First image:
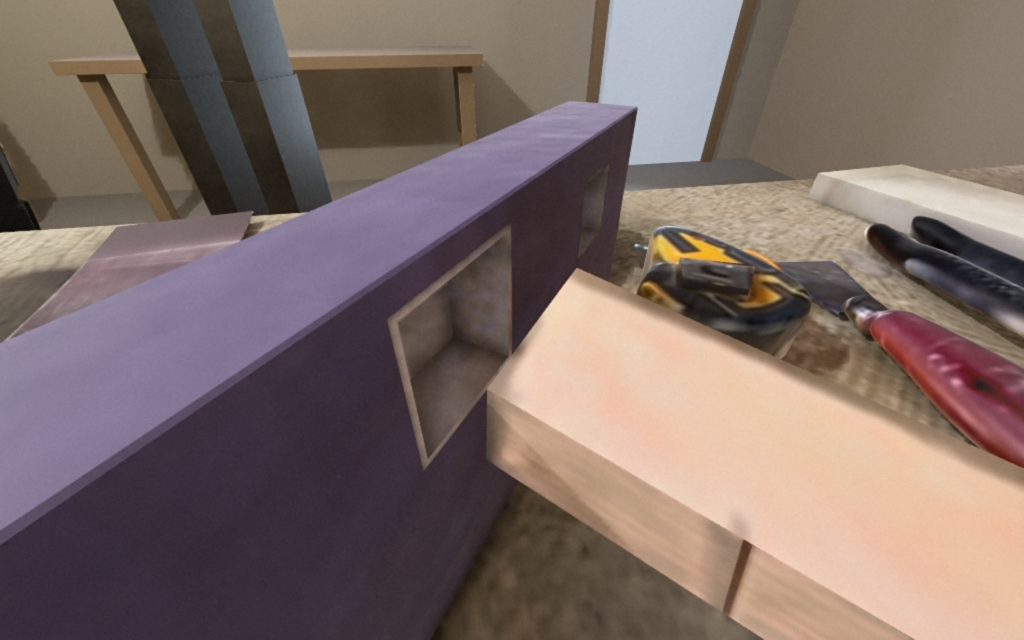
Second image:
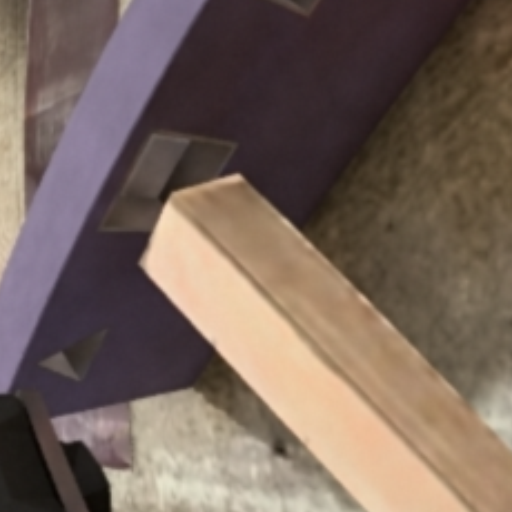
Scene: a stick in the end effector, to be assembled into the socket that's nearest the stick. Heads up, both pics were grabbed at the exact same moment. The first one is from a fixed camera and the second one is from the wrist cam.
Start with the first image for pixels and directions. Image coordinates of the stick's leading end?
[529, 368]
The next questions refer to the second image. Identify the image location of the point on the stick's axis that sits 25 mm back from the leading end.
[249, 280]
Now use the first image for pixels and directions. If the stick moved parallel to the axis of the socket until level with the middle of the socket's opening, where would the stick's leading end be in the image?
[463, 344]
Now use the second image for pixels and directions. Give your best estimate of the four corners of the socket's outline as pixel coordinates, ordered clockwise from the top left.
[152, 133], [233, 146], [182, 228], [102, 227]
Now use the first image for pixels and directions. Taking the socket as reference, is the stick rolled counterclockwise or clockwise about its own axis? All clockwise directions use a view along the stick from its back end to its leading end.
Counterclockwise
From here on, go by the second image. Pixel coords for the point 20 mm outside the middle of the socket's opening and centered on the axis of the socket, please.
[207, 229]
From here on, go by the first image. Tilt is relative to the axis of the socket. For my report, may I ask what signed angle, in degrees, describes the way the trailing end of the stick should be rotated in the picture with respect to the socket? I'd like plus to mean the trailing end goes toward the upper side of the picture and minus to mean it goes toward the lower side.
+9°
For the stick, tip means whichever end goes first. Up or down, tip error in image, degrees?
Up 9°
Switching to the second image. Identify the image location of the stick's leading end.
[188, 218]
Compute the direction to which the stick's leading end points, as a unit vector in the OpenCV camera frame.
[-0.68, -0.72, 0.16]
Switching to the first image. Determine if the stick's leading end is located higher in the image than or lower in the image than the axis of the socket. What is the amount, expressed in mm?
0 mm
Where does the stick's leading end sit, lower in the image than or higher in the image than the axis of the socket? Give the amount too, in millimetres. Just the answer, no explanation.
0 mm
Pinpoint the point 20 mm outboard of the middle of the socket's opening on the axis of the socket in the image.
[569, 380]
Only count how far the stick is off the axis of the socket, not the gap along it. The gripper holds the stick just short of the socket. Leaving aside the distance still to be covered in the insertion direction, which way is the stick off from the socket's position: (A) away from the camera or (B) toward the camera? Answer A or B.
B
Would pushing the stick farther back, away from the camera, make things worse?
No
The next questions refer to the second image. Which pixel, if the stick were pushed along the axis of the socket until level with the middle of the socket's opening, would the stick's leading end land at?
[164, 189]
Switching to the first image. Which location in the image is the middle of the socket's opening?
[468, 343]
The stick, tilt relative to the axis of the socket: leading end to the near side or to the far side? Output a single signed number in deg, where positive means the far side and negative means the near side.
-6
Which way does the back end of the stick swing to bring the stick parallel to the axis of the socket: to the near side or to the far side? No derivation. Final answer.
Near side
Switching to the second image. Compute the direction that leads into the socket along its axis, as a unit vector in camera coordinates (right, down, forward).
[-0.60, -0.73, 0.33]
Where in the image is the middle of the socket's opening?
[168, 185]
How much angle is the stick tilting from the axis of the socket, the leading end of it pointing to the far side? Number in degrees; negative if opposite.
-10
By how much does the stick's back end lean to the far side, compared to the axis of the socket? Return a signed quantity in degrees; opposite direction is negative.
10
